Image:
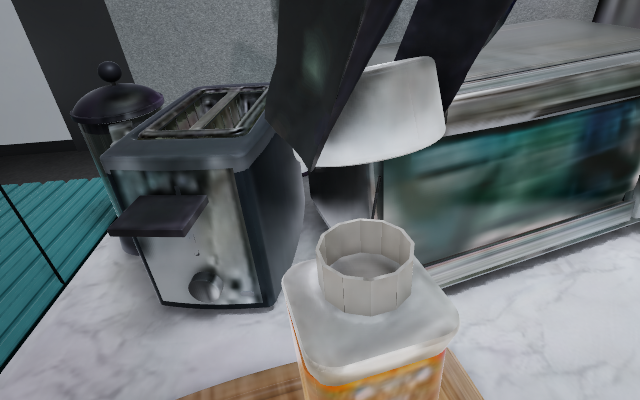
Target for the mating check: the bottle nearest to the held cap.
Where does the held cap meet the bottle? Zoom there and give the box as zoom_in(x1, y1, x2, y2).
zoom_in(180, 40, 540, 400)
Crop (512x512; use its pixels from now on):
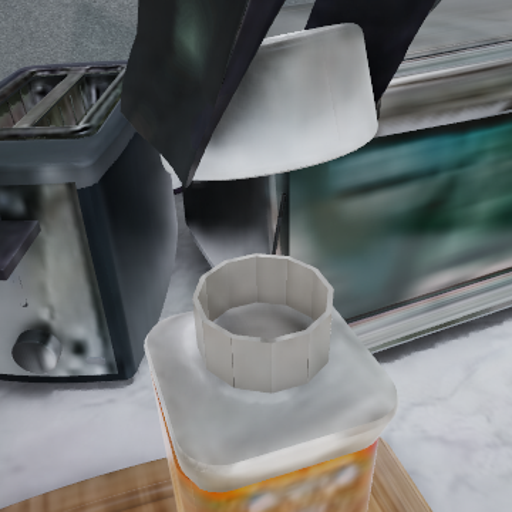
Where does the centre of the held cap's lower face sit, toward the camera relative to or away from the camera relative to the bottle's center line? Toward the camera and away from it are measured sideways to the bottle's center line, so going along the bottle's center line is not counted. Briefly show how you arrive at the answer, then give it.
Bottom at (267, 150), bottle at (262, 293)
Gap along the axis ≈ 46.1 mm
Pushed straight on, it lands at (269, 324)
Its miss has a component of 30.6 px toward the camera
Scale that way ≈ 2.58 px/mm
Offset = 30.6 / 2.58 = 11.9 mm
So: toward
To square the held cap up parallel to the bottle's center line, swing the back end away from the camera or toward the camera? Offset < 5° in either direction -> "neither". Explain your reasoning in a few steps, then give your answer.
Bottom at (267, 150)
10 mm back along its center line: (259, 99)
If it were straight, that would be at (267, 101)
The difference has a component of 3.4 px away from the camera
At about 1.72 px/mm, that's 3.4 / 1.72 = 2.0 mm
Its back end leans asin(2.0 / 10) = 12° that way, so its bottom points toward the camera
So: toward
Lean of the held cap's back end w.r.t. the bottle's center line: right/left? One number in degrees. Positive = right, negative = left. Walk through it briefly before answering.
Bottom at (267, 150)
10 mm back along its center line: (259, 99)
If it were straight, that would be at (267, 101)
The difference has a component of 7.9 px left
At about 5.24 px/mm, that's 7.9 / 5.24 = 1.5 mm
Its back end leans asin(1.5 / 10) = 9° that way, so its bottom points right
So: -9
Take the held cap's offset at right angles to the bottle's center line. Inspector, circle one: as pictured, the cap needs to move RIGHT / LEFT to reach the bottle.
Left
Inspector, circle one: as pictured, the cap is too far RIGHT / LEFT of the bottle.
Right
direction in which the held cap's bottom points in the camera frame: [0.20, 0.92, 0.32]
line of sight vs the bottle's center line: 51°
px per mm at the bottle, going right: 3.8
